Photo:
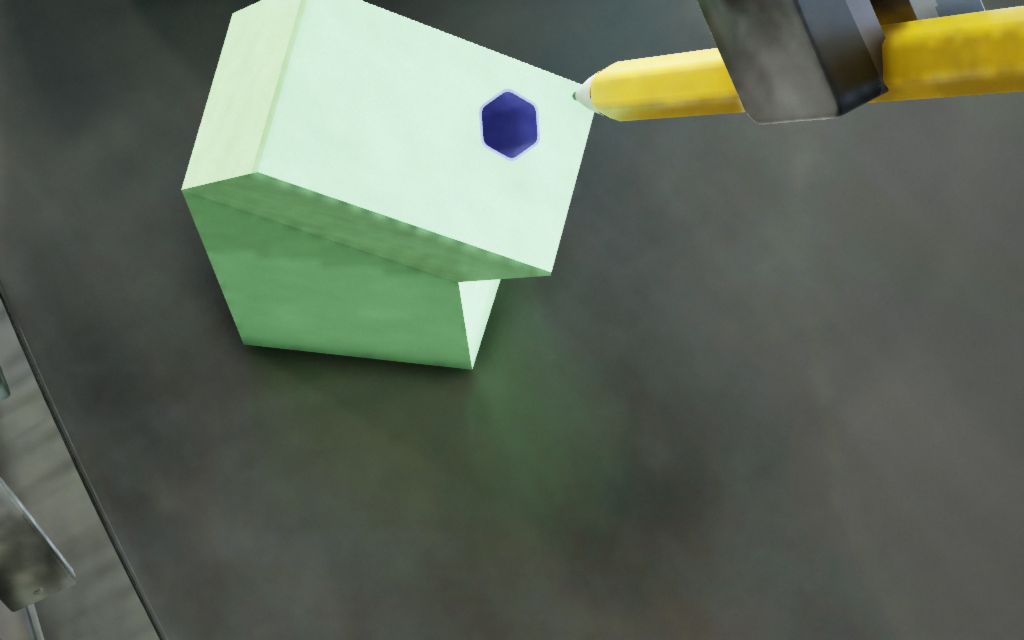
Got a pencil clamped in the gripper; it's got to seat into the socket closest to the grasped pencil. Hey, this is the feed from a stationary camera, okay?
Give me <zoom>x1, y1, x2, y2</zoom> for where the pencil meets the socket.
<zoom>360, 0, 790, 430</zoom>
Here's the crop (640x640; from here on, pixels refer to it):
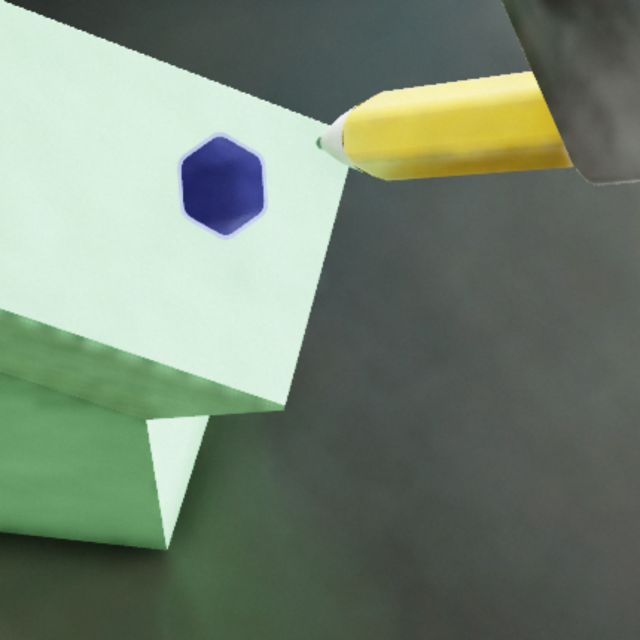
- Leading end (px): (318, 143)
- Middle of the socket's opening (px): (222, 185)
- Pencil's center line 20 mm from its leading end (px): (407, 134)
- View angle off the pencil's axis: 21.9°

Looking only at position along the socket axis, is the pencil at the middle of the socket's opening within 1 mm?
No
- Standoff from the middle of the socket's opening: 33.5 mm
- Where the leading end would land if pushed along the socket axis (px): (170, 178)
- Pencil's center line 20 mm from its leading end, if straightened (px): (422, 118)

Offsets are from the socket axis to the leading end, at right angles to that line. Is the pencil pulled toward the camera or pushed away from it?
pulled

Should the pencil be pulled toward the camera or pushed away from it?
pushed

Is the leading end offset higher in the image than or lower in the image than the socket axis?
Higher

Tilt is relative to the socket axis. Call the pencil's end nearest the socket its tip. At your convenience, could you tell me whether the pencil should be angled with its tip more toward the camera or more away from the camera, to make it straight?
Toward

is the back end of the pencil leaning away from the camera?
no

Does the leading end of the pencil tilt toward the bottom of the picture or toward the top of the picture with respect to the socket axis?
Up
